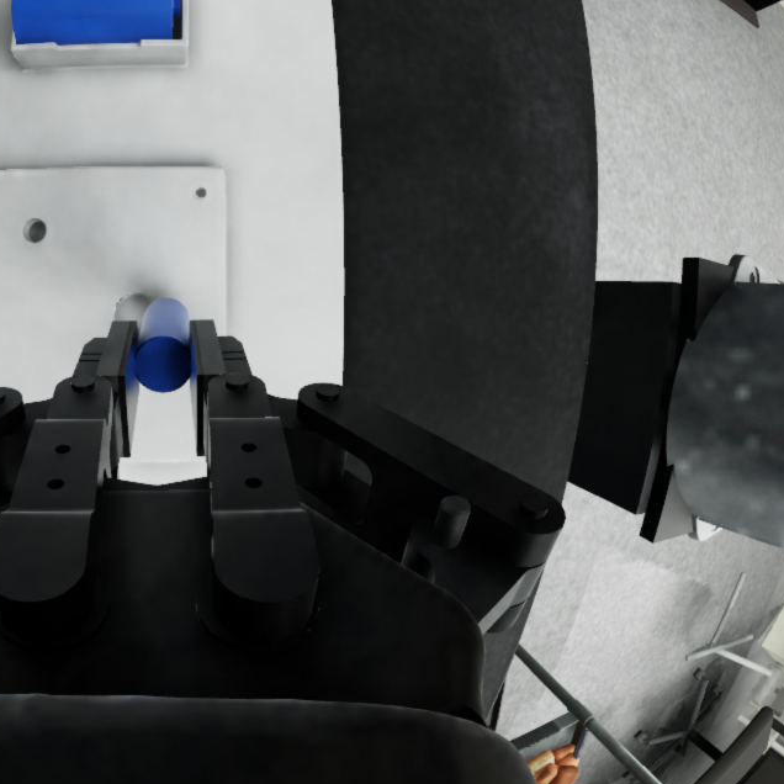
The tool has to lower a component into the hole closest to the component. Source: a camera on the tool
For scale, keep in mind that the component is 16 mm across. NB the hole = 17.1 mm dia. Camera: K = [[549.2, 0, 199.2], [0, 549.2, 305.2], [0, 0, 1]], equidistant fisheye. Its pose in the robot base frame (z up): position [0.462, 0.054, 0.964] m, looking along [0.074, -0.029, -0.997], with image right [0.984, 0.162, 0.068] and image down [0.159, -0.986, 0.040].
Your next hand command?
Swing the component's tail end 11° up in the image, pivoting on its leading end. Shift the component 11.0 mm left and 0.5 mm up in the image. Then guide it straight in.
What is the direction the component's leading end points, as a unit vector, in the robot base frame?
[0.00, 0.19, -0.98]
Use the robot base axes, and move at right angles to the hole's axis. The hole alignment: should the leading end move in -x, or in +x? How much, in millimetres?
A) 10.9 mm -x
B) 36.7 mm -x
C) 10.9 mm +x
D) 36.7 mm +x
A
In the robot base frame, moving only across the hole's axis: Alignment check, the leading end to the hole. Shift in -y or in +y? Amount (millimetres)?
-y, 1.3 mm
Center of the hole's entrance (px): (136, 317)
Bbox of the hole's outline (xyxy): [112, 293, 160, 340]
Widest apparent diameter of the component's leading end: 46 px
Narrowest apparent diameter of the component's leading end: 44 px
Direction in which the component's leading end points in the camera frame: [-0.04, -0.22, 0.97]
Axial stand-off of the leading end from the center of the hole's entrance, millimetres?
Hard to tell from nearly end-on: roughly 0 to 13 mm. A side view would help.
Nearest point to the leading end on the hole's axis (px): (135, 318)
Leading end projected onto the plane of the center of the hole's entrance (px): (166, 318)
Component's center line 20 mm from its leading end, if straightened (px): (167, 323)
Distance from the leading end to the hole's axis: 11.0 mm
